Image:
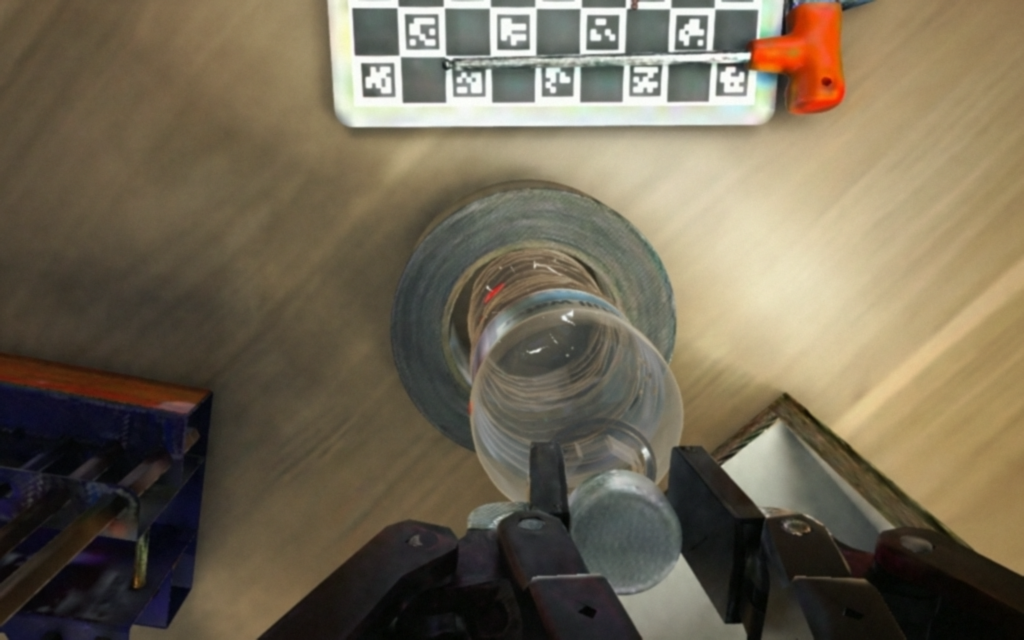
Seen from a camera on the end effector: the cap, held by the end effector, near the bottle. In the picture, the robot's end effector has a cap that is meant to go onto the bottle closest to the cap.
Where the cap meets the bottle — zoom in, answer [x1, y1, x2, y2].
[490, 410, 700, 620]
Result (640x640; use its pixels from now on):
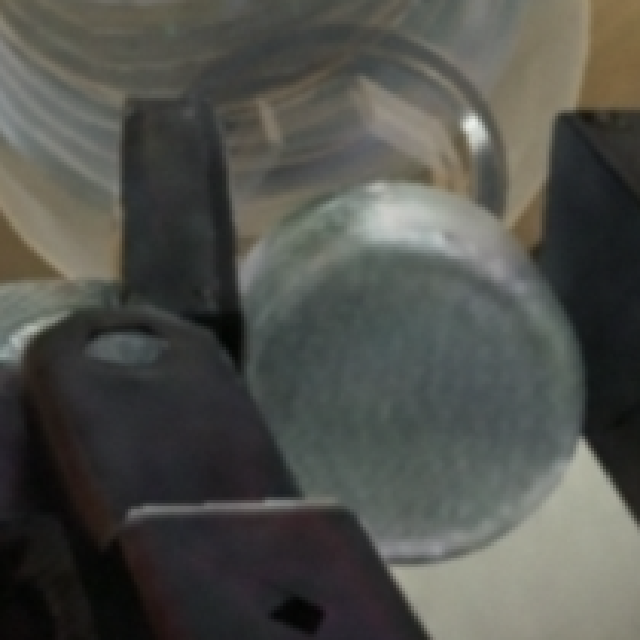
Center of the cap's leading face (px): (385, 341)
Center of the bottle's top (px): (344, 241)
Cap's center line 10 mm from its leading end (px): (412, 411)
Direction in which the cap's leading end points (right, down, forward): [-0.05, -0.22, 0.97]
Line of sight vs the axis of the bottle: 30.0°
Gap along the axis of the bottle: 5.1 mm
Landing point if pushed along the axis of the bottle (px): (372, 306)
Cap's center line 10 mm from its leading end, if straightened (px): (412, 415)
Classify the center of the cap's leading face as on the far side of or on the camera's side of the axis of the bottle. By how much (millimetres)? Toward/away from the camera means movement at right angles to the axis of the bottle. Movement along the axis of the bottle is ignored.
Far side, 6.2 mm
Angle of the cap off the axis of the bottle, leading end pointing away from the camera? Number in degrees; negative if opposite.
+2.0
